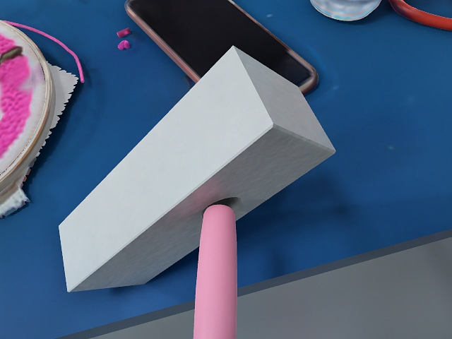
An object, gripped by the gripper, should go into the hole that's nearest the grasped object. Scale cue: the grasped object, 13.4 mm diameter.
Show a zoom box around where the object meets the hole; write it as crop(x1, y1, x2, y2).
crop(130, 119, 350, 339)
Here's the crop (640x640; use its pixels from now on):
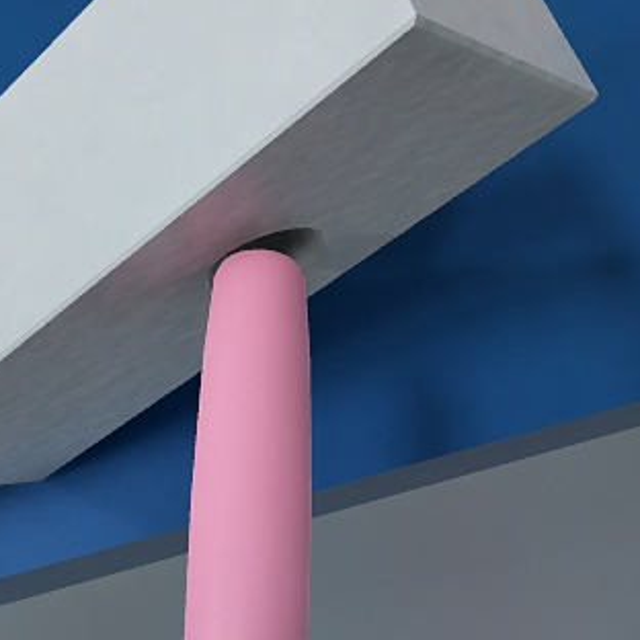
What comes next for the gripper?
Tilt the object's rear end 19 degrees to the right and 12 degrees away from the viewer, pivoting on its leading end. Move the object 7.9 mm away from the viewer. Then slide it straight in.
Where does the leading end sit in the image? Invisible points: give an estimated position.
[260, 271]
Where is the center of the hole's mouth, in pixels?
[267, 261]
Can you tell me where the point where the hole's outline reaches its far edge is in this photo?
[275, 283]
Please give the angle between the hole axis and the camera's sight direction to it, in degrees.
68
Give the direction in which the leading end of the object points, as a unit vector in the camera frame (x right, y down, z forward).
[0.02, -0.79, 0.61]
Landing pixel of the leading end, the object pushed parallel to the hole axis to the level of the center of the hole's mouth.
[250, 244]
